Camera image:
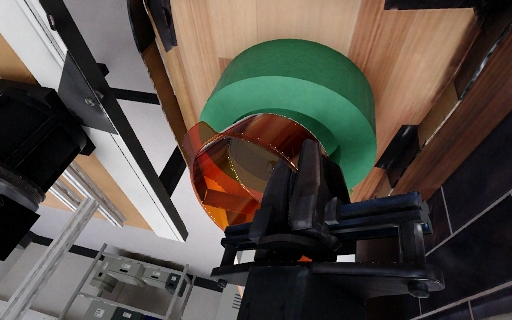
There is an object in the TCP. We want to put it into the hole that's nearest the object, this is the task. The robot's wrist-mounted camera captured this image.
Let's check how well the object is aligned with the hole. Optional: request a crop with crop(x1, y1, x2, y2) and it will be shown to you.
crop(180, 80, 380, 280)
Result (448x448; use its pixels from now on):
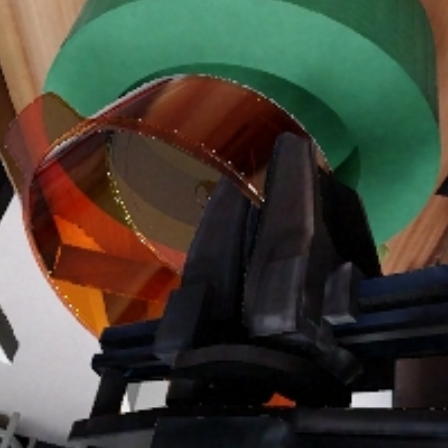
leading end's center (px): (215, 193)
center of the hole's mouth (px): (227, 163)
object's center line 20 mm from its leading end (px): (184, 229)
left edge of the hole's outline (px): (104, 134)
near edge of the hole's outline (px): (251, 67)
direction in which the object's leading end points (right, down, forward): [0.48, -0.49, 0.73]
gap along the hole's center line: 15 mm
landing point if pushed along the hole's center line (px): (223, 157)
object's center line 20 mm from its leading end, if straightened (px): (201, 248)
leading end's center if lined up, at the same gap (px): (218, 199)

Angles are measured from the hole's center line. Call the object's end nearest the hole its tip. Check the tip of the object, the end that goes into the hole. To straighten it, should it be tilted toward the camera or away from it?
Toward the camera

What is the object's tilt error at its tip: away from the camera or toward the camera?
The tip is off by 15° away from the camera.

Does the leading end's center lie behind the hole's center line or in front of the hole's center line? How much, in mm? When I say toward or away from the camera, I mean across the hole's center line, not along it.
2 mm in front
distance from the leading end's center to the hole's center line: 3 mm
